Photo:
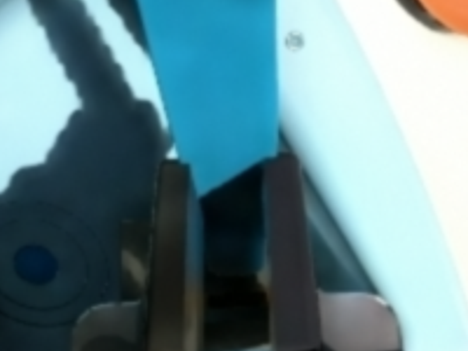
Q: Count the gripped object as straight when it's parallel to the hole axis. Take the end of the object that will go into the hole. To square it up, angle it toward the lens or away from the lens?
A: Toward the lens
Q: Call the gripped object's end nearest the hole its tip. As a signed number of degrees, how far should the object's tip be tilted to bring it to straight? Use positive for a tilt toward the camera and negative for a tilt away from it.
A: +9°
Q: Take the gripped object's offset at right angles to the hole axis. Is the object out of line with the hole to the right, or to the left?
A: left
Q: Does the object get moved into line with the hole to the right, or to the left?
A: right
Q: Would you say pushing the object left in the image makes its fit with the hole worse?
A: Yes
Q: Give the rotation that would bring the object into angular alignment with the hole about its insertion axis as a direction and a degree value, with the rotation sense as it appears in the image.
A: anticlockwise 5 deg
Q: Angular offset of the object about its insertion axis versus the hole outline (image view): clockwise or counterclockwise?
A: clockwise
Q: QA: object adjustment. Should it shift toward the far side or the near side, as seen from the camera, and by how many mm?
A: Near side, 7.3 mm
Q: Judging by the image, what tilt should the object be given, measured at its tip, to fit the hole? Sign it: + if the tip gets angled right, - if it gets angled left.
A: -9°
